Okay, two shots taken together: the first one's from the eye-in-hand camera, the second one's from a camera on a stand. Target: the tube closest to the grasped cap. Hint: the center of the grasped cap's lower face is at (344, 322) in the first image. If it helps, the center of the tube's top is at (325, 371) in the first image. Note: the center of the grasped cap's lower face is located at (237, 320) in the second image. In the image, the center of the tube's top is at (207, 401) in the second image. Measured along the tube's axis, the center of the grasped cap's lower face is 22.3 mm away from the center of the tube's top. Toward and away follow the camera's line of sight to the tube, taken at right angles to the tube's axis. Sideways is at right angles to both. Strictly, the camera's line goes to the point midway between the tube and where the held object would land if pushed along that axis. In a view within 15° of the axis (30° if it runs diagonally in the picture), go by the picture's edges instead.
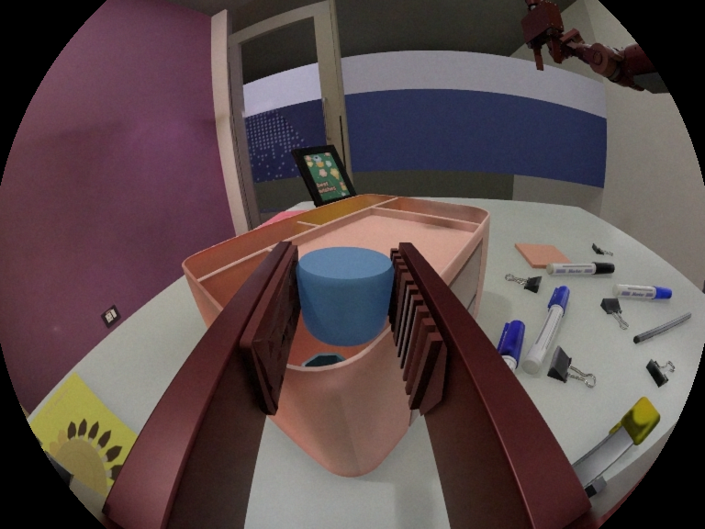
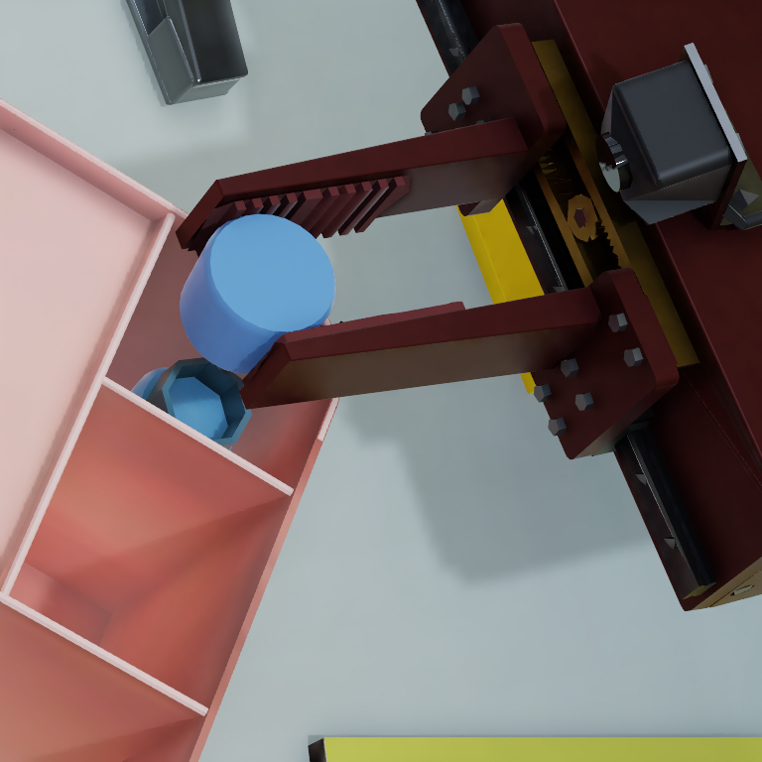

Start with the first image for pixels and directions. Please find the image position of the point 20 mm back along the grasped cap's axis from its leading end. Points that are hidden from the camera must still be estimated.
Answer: (345, 263)

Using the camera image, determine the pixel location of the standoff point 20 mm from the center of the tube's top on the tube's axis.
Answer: (315, 332)

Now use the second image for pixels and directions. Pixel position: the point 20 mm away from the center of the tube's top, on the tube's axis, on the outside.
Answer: (250, 368)

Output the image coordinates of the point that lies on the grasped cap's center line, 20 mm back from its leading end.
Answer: (271, 274)

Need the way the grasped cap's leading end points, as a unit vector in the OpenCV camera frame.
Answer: [-0.37, 0.43, 0.82]

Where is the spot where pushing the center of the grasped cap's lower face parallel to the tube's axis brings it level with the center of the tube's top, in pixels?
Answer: (189, 358)

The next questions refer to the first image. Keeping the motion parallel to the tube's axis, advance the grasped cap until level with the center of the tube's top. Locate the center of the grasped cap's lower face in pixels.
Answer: (351, 368)

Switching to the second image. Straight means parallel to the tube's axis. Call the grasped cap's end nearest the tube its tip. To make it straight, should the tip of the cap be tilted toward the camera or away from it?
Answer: The tip should be tilted 2° toward the camera.

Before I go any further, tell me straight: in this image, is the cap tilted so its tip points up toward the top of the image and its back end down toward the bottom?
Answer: No

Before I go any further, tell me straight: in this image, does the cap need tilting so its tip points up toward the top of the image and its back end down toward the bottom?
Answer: Yes

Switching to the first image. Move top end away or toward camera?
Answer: toward
